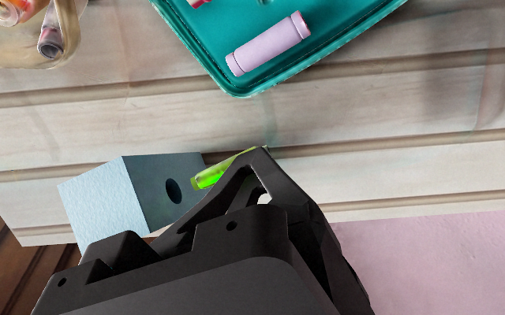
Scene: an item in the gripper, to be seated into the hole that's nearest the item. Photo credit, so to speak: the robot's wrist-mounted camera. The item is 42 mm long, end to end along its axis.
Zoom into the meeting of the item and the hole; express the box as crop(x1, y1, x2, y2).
crop(140, 120, 240, 220)
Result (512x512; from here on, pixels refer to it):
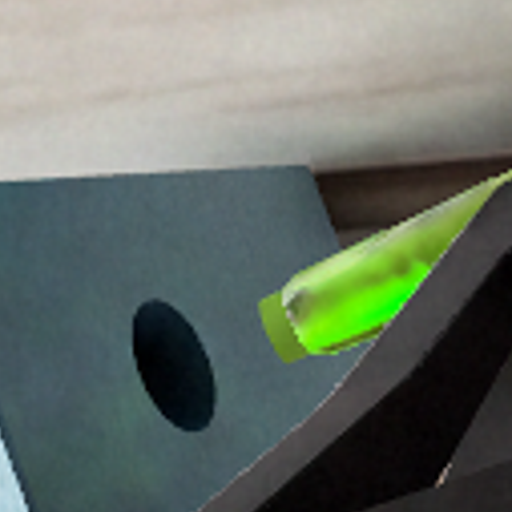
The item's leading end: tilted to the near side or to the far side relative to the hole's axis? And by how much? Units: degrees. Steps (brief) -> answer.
Leading end at (274, 331)
10 mm back along its center line: (365, 293)
If it were straight, that would be at (361, 296)
The difference has a component of 6.3 px to the far side
At about 3.78 px/mm, that's 6.3 / 3.78 = 1.7 mm
Its back end leans asin(1.7 / 10) = 10° that way, so its leading end points to the near side
Answer: Near side, 10°
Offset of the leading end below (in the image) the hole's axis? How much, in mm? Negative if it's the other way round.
0.6
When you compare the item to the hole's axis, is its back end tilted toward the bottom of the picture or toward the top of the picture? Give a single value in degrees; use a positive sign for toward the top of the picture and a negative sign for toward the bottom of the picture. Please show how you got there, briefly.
Leading end at (274, 331)
10 mm back along its center line: (365, 293)
If it were straight, that would be at (361, 296)
The difference has a component of 1.3 px toward the top of the picture
At about 10.13 px/mm, that's 1.3 / 10.13 = 0.1 mm
Its back end leans asin(0.1 / 10) = 1° that way, so its leading end points toward the bottom of the picture
Answer: 1
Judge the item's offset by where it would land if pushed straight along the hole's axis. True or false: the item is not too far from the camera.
True
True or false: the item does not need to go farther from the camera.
False
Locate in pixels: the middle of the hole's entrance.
(175, 365)
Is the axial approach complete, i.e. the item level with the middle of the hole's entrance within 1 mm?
No
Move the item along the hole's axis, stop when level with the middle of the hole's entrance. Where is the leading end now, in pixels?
(149, 382)
